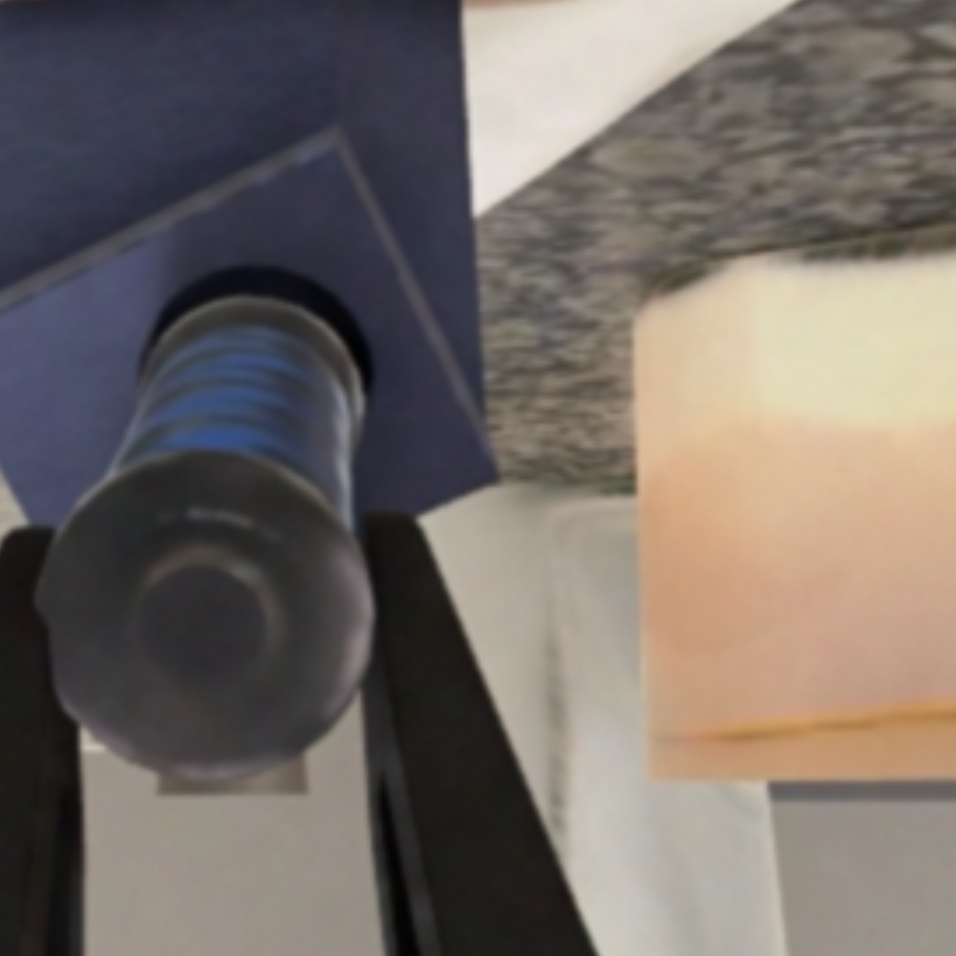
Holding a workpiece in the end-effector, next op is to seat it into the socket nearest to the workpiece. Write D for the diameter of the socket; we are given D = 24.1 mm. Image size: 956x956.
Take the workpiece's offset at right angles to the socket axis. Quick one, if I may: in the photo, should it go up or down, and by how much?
Down, 2 mm
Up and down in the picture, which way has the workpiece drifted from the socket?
Up
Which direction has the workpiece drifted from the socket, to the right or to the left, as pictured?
It has drifted to the right.
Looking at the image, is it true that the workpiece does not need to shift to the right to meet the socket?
Yes
